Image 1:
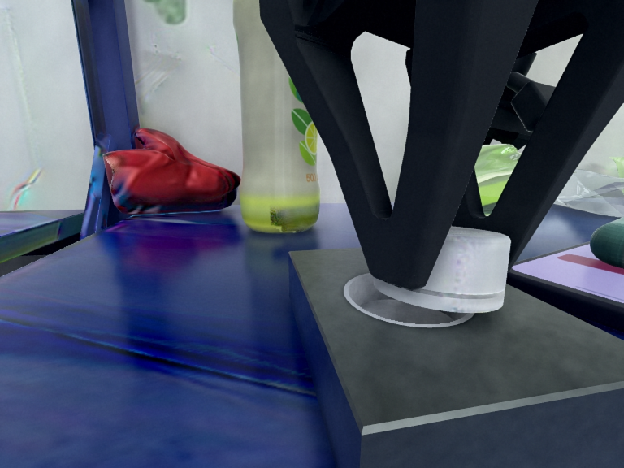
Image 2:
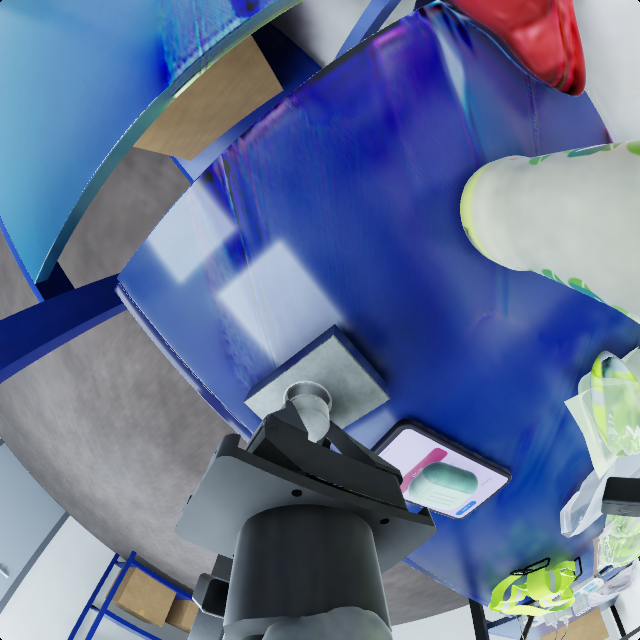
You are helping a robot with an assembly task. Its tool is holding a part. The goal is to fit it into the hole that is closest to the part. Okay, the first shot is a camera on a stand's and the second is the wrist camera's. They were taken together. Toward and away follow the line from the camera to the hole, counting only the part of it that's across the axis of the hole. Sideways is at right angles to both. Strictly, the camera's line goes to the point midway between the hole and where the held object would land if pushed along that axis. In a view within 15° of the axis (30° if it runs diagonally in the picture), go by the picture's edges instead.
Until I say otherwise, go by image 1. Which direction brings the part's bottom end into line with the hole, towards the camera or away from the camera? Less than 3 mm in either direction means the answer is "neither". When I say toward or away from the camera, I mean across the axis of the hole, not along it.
neither
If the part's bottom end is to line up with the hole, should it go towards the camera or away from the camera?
Away
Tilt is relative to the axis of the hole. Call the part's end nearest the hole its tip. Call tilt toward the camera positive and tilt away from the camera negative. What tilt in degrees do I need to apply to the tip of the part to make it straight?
-7°
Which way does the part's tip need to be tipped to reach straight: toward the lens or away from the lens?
Away from the lens, by 7°.
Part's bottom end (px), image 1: (433, 289)
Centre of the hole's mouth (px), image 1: (405, 293)
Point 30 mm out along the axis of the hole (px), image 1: (415, 183)
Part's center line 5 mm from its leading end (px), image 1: (435, 270)
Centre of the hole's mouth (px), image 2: (307, 401)
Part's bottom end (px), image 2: (306, 412)
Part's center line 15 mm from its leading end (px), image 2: (306, 425)
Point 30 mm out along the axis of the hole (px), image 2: (301, 429)
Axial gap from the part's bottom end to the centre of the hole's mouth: 3 mm
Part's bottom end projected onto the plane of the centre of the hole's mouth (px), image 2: (307, 410)
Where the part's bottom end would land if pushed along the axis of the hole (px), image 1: (432, 299)
